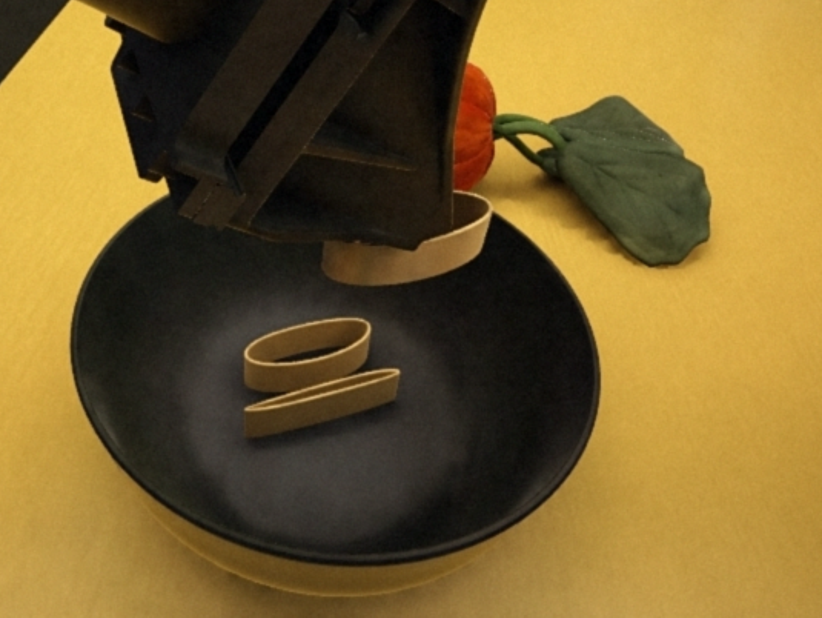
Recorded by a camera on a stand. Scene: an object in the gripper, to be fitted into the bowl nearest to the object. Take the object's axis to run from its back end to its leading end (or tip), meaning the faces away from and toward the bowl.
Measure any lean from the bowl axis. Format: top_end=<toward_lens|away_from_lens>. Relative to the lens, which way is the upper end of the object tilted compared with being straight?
top_end=toward_lens
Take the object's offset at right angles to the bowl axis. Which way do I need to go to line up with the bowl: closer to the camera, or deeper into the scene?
Deeper into the scene.
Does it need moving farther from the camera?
Yes.
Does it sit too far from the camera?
No.
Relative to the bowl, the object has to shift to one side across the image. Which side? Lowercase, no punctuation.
left
